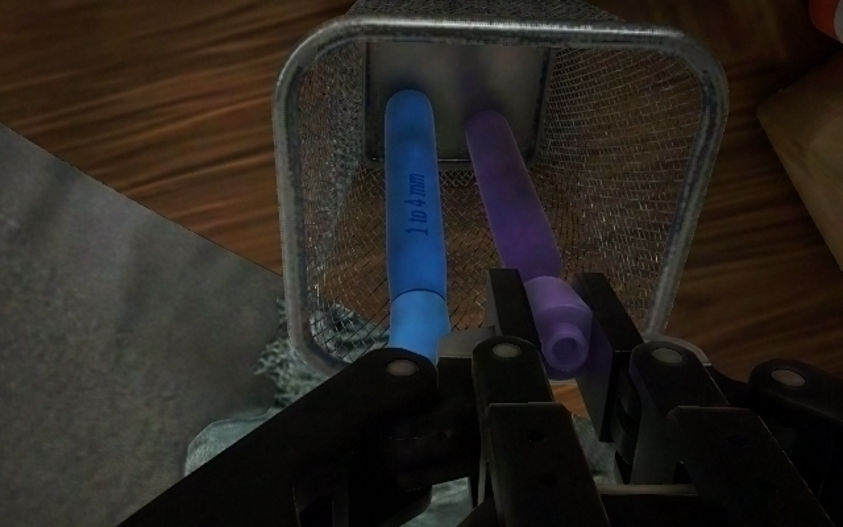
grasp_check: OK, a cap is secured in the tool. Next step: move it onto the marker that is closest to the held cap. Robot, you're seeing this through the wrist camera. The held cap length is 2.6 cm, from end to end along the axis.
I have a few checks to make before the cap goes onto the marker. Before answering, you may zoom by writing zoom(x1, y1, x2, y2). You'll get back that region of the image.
zoom(350, 80, 710, 440)
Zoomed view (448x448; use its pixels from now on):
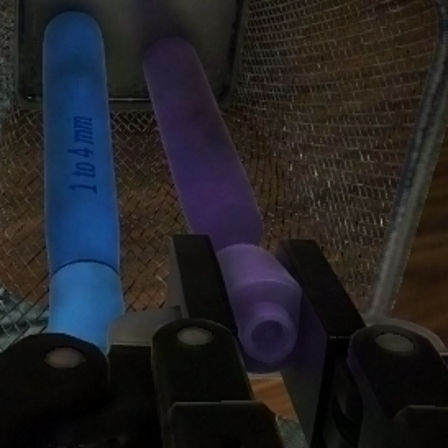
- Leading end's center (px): (240, 281)
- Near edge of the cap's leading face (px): (228, 244)
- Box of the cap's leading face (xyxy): [198, 242, 282, 320]
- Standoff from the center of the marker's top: 2.85 cm
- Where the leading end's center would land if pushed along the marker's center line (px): (215, 200)

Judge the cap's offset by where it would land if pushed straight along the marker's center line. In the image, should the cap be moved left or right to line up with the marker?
Right

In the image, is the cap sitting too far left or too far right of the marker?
Left

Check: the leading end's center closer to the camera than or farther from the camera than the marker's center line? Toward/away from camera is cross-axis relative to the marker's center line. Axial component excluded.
Closer

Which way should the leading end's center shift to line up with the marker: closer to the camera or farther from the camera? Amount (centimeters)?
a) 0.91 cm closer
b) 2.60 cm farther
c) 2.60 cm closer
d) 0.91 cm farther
d

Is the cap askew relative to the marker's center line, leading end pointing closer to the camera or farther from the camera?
Farther

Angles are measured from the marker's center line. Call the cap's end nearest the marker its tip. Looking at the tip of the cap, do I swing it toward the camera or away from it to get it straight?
Toward
